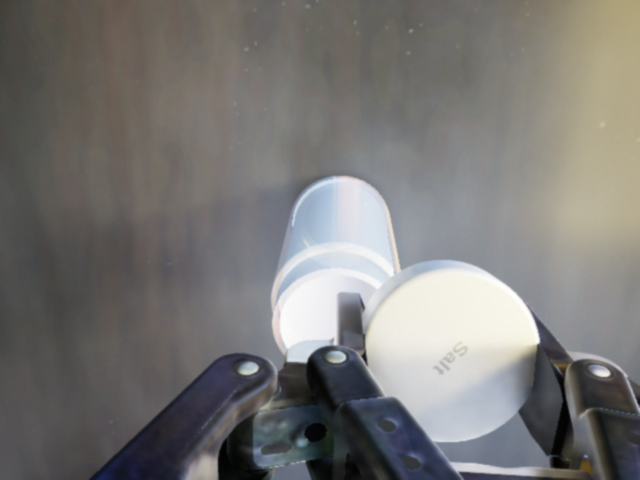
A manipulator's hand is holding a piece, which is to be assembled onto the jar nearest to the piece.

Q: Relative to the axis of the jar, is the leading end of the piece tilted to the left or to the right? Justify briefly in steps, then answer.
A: Leading end at [439, 341]
10 mm back along its center line: [448, 354]
If it were straight, that would be at [446, 364]
The difference has a component of 2.9 px to the right
At about 4.07 px/mm, that's 2.9 / 4.07 = 0.7 mm
Its rear end leans asin(0.7 / 10) = 4° that way, so its leading end points to the left
Final answer: left
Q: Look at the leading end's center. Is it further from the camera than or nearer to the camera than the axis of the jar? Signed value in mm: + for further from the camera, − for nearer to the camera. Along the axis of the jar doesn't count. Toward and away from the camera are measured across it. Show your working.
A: Leading end at [439, 341], jar at [337, 307]
Gap along the axis ≈ 28.0 mm
Pushed straight on, it lands at [426, 290]
Its miss has a component of 7.3 px nearer to the camera
Scale that way ≈ 2.77 px/mm
Offset = 7.3 / 2.77 = 2.6 mm
Final answer: -2.6
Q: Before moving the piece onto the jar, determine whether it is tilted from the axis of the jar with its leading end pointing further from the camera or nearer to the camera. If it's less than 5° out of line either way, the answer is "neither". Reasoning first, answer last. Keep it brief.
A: Leading end at [439, 341]
10 mm back along its center line: [448, 354]
If it were straight, that would be at [446, 364]
The difference has a component of 8.8 px nearer to the camera
At about 3.32 px/mm, that's 8.8 / 3.32 = 2.7 mm
Its rear end leans asin(2.7 / 10) = 16° that way, so its leading end points further from the camera
Final answer: further
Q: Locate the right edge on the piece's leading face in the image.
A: [523, 331]
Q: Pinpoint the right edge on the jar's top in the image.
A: [403, 300]
